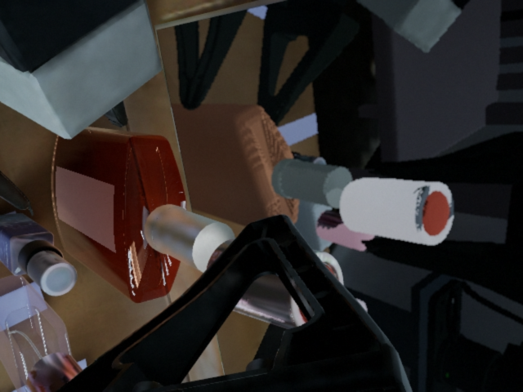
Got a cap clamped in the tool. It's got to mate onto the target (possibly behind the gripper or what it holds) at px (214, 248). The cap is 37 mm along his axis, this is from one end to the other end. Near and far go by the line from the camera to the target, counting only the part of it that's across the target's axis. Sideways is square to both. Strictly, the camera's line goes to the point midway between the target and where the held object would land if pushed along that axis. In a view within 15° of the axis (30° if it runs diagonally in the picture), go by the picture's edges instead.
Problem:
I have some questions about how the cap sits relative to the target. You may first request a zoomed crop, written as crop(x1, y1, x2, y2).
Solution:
crop(160, 180, 320, 340)
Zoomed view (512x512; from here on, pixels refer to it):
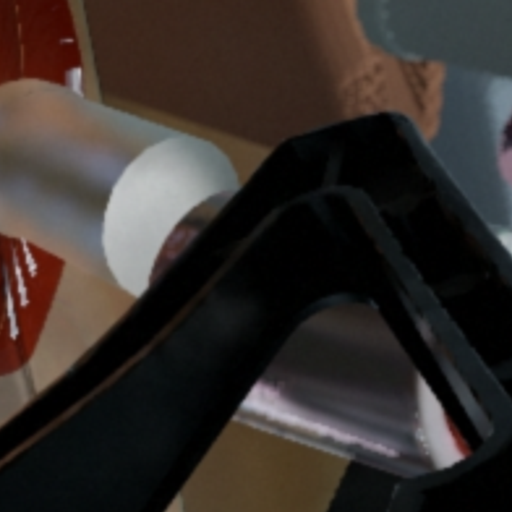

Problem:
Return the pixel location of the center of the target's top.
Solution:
(174, 219)

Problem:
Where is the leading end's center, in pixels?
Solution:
(232, 298)

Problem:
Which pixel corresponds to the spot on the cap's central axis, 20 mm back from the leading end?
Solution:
(372, 331)

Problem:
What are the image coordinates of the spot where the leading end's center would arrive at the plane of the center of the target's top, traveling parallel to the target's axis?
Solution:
(180, 273)

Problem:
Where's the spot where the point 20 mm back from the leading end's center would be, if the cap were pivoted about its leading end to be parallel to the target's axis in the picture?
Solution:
(365, 362)

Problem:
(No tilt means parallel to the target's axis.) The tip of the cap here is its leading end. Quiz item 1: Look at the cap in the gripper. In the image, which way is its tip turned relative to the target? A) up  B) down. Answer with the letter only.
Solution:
B

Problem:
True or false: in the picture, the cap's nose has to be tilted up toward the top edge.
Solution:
True

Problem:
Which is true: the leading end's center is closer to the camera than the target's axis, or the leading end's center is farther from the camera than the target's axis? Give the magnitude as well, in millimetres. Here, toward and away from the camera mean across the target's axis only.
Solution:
farther, 4 mm

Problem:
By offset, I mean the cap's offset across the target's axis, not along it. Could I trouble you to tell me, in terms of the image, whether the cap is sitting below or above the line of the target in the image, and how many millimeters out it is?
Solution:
Below, 5 mm

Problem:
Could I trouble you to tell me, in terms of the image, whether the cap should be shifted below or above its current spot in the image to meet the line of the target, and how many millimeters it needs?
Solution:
Above, 5 mm

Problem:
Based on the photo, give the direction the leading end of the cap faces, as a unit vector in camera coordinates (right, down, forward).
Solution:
[-0.69, -0.03, 0.72]

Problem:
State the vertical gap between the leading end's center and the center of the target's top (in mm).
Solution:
9 mm
